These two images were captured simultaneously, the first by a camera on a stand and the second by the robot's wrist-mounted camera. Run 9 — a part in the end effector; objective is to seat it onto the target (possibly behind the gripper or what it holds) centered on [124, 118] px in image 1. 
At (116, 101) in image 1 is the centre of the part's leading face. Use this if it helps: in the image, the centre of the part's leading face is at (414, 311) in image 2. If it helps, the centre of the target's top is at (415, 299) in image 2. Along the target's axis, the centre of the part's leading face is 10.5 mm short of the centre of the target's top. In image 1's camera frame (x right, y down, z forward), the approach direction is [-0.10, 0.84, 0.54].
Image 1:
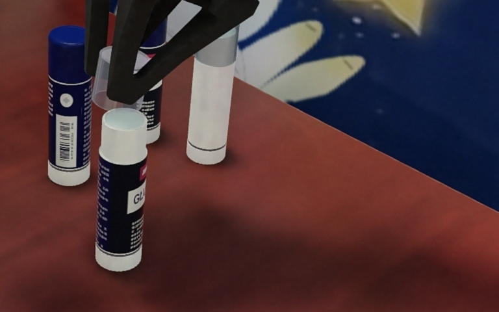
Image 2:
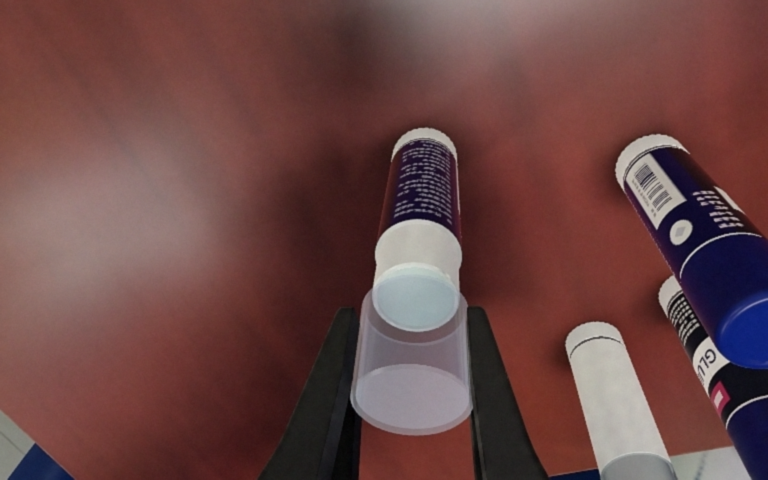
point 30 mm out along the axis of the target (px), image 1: (127, 65)
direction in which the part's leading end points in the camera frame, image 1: [-0.23, 0.86, 0.45]
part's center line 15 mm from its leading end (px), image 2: (413, 364)
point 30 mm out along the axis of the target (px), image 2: (409, 388)
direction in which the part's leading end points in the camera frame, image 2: [0.07, -0.66, 0.75]
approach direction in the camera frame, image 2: [0.09, -0.53, 0.84]
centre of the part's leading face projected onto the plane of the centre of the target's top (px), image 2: (416, 285)
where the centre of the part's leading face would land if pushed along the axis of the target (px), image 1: (115, 119)
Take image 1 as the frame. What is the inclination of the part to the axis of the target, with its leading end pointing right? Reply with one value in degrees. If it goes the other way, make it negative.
-8
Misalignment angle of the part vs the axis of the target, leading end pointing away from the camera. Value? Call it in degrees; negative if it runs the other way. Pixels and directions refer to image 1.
-4
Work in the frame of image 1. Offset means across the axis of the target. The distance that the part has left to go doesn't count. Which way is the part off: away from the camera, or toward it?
toward
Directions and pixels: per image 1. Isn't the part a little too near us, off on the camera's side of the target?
Yes
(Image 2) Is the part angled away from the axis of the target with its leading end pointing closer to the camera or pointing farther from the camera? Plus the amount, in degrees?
9° closer
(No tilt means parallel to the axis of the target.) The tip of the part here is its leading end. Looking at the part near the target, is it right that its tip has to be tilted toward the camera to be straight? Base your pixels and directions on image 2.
No
